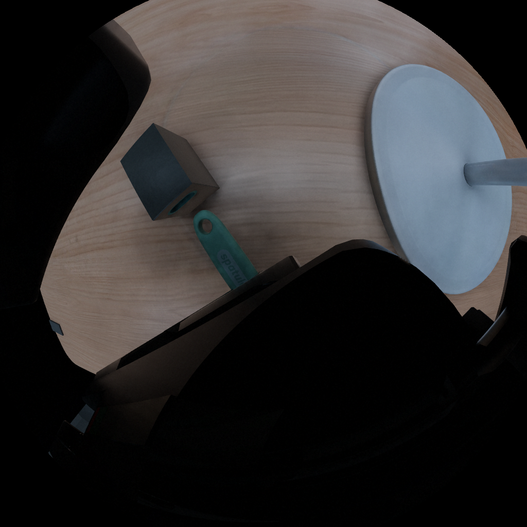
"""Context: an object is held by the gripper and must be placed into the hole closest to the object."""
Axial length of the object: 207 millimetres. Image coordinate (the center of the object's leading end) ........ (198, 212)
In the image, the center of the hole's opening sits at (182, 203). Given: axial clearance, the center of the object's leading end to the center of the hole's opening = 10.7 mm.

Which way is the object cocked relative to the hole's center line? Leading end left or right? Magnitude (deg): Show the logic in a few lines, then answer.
Leading end at (198, 212)
30 mm back along its center line: (231, 261)
If it were straight, that would be at (231, 261)
The difference has a component of 0.7 px left
At about 1.98 px/mm, that's 0.7 / 1.98 = 0.4 mm
Its tail end leans asin(0.4 / 30) = 1° that way, so its leading end points right
Final answer: 1° right
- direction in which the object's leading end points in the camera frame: [-0.54, -0.82, -0.18]
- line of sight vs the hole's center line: 72°
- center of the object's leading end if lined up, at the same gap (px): (192, 218)
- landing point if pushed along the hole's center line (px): (187, 196)
